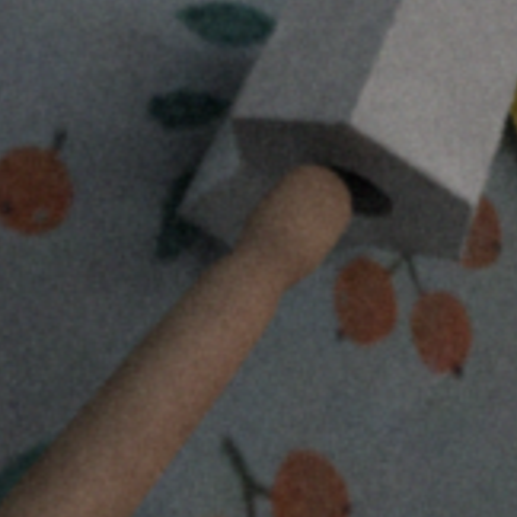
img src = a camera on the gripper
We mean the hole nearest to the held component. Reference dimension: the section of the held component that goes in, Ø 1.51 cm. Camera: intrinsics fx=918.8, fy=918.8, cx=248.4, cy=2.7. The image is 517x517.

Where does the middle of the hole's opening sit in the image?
(346, 191)
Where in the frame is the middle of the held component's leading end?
(334, 175)
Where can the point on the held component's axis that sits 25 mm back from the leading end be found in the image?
(248, 282)
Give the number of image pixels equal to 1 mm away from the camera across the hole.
2.0
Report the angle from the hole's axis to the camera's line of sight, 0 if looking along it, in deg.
67
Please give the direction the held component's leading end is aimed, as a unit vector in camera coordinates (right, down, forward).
[0.63, -0.65, 0.42]
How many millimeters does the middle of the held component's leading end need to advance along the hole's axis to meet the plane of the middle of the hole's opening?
3.9 mm
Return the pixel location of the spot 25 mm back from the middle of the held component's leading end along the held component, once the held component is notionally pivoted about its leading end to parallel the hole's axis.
(280, 301)
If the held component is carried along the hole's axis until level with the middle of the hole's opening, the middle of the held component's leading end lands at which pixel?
(342, 157)
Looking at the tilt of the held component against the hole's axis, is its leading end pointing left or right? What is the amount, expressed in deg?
14° right
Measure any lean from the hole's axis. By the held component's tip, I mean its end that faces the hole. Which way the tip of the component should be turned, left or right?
It should be turned to the left.
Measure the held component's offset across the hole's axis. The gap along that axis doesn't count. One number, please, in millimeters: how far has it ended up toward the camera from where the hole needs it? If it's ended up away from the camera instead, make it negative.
+13.6 mm
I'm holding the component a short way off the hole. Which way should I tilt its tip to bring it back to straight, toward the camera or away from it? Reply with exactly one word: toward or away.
away
